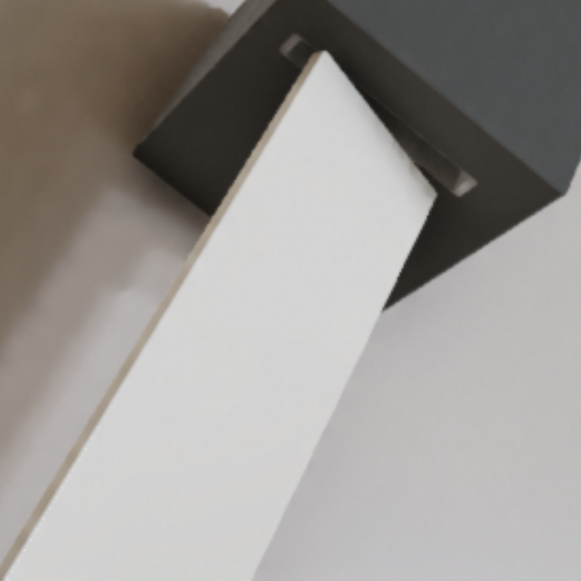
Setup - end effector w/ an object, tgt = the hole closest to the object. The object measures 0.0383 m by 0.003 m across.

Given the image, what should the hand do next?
Turn the object 19° anticlockwise, as seen from its tail end. Then slide it straight in.
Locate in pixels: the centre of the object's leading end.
x=378, y=123
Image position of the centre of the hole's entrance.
x=378, y=116
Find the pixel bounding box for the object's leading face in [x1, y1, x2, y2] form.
[315, 46, 438, 195]
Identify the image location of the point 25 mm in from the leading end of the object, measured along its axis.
x=327, y=217
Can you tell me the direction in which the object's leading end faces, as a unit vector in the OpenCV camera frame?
[0.42, -0.68, 0.61]
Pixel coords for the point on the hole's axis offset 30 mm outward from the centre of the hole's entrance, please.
x=316, y=226
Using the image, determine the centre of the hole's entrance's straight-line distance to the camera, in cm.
26.6 cm
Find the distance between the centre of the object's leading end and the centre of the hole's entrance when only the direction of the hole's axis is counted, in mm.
0.9
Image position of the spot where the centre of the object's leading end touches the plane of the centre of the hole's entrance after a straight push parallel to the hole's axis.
x=380, y=120
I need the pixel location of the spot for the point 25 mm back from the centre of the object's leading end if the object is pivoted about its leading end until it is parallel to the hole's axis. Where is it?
x=327, y=214
